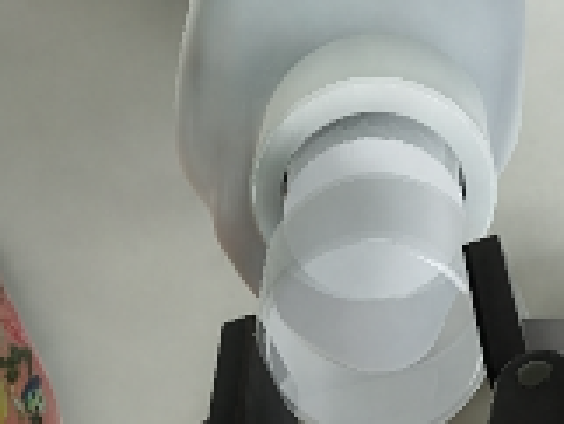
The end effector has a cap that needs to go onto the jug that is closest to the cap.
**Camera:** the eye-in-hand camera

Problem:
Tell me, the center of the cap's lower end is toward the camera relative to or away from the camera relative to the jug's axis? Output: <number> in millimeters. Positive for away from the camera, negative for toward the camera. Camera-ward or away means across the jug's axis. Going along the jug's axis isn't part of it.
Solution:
-0.1
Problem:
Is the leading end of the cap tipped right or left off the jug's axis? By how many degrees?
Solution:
right, 2°
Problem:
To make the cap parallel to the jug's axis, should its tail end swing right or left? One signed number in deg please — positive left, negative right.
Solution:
-2
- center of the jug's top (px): (373, 222)
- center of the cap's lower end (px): (377, 278)
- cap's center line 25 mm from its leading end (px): (375, 344)
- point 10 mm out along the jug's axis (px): (375, 244)
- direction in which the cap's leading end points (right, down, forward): [-0.01, -0.46, 0.89]
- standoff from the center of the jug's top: 23.7 mm
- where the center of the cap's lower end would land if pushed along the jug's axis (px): (374, 221)
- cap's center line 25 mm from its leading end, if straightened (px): (380, 351)
